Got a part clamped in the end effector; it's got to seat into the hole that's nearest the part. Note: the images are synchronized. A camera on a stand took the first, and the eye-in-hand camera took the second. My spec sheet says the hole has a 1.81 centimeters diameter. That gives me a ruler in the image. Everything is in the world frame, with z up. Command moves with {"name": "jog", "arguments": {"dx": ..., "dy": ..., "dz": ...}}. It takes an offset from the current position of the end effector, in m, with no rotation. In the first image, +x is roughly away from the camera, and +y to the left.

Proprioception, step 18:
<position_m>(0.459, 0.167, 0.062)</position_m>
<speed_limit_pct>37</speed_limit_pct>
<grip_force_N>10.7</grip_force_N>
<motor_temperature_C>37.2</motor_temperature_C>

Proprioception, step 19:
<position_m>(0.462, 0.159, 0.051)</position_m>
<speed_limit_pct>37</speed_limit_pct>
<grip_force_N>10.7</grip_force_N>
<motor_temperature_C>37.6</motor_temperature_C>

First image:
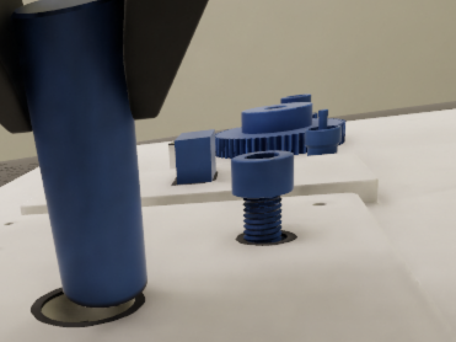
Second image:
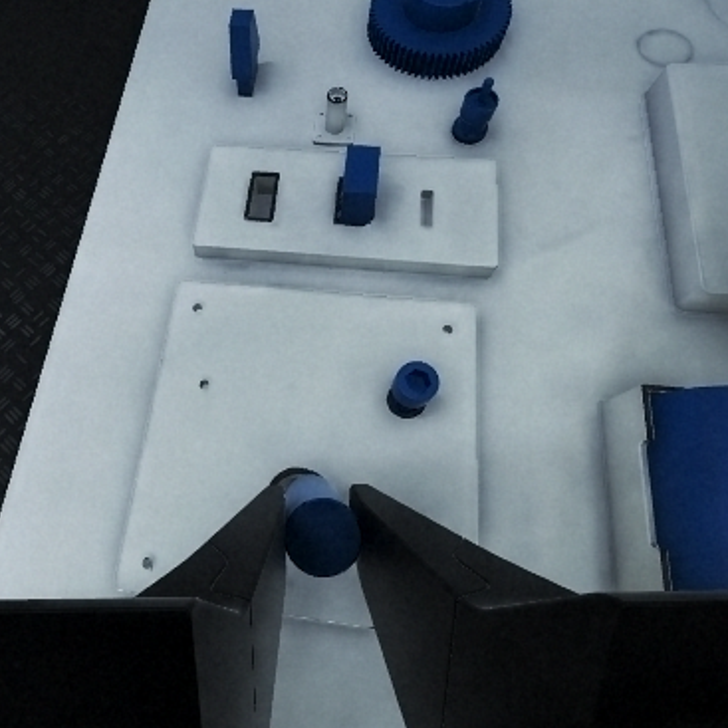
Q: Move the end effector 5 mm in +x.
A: {"name": "jog", "arguments": {"dx": 0.005, "dy": 0.000, "dz": 0.000}}

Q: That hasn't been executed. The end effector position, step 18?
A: (0.459, 0.167, 0.062)
